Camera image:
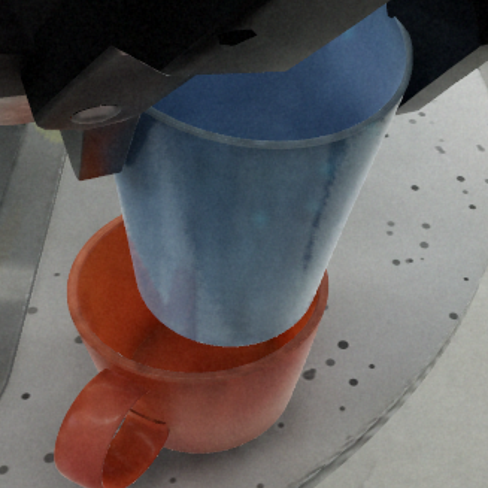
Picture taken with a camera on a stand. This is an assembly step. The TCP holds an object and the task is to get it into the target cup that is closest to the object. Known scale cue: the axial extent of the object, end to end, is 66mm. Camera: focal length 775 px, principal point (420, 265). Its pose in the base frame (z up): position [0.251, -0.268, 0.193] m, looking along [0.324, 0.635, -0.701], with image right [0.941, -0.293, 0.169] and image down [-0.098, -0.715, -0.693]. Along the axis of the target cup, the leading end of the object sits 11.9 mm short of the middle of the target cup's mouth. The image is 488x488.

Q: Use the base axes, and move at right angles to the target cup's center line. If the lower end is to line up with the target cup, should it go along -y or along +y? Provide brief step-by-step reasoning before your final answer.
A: Move right ≈ -5.7 mm, along [0.99, -0.10, 0.00]
Move to the far side ≈ 9.6 mm, along [0.10, 0.99, 0.00]
y: -5.7 × -0.1 + 9.6 × 0.99 = 10.1 mm
=> +y
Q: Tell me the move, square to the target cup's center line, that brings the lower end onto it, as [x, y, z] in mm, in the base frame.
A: [-4.7, 10.2, 0.0]
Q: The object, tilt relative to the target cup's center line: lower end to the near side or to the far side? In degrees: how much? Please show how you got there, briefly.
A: Lower end at (229, 271)
50 mm back along its center line: (247, 100)
If it were straight, that would be at (228, 69)
The difference has a component of 27.2 px to the near side
At about 3.39 px/mm, that's 27.2 / 3.39 = 8.0 mm
Its back end leans asin(8.0 / 50) = 9° that way, so its lower end points to the far side
=> 9 degrees to the far side
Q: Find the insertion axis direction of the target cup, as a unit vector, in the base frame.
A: [0.00, 0.00, -1.00]
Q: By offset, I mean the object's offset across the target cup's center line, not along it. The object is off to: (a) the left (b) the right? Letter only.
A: b
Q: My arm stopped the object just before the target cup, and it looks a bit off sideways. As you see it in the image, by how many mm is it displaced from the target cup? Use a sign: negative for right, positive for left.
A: -5.7 mm
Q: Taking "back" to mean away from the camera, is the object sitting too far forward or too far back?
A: too far forward
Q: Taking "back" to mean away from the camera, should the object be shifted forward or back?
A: back
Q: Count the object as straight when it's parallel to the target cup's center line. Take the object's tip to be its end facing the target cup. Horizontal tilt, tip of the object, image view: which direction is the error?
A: Left
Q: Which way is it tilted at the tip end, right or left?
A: left
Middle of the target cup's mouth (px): (202, 276)
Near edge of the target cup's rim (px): (203, 371)
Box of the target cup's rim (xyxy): [76, 200, 318, 369]
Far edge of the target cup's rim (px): (202, 199)
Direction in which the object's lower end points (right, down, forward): [-0.25, 0.57, 0.78]
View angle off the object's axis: 34 degrees
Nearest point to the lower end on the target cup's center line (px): (201, 240)
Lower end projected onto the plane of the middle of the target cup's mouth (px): (229, 307)
